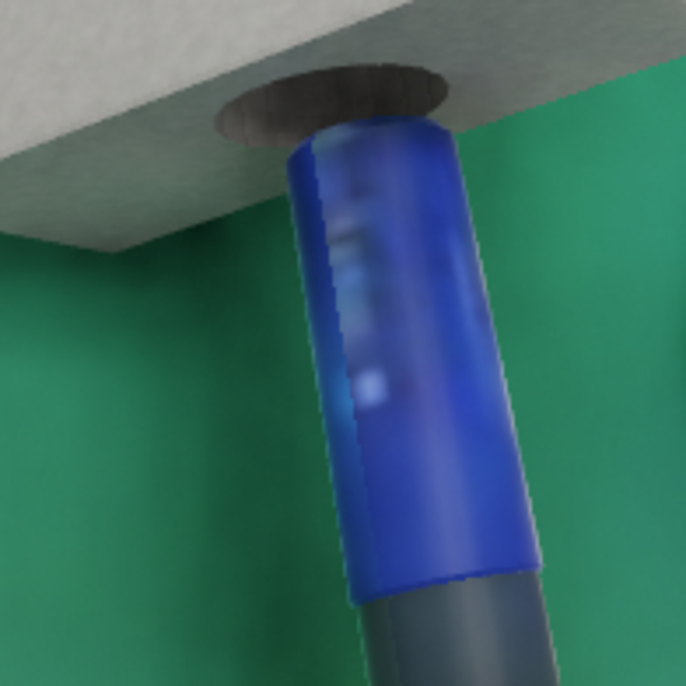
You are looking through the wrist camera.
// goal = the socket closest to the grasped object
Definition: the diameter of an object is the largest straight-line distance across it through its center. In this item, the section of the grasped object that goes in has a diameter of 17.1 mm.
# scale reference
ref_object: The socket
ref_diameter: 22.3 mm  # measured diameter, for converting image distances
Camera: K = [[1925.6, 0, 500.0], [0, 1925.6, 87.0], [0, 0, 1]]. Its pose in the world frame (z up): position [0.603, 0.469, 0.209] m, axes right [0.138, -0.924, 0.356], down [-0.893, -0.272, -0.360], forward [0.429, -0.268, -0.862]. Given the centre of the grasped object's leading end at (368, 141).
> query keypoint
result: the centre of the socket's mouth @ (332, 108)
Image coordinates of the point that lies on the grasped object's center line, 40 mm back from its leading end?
(442, 562)

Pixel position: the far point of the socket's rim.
(339, 143)

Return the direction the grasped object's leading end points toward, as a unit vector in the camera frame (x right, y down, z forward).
[-0.19, -0.93, 0.32]

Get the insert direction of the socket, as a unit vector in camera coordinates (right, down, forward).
[-0.18, -0.93, 0.31]

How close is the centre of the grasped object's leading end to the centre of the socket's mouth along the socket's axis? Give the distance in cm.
0.3 cm

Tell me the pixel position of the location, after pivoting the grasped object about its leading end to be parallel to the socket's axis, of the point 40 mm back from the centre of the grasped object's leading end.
(439, 563)

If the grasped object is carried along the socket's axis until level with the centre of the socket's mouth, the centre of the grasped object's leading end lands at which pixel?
(363, 114)

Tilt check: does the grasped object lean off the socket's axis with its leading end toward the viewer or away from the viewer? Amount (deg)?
0°

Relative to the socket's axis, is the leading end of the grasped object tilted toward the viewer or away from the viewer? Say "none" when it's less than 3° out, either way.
none

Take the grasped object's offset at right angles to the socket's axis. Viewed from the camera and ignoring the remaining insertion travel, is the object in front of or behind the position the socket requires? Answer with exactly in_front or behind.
behind

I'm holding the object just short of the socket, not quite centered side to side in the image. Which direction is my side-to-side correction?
Leftward.

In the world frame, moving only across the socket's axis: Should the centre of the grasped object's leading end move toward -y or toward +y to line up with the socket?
+y

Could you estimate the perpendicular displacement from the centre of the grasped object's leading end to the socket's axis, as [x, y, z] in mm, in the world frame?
[-1.3, 3.6, 2.2]

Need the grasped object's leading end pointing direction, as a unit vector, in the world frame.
[0.94, 0.34, -0.01]

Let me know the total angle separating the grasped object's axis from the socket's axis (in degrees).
1°
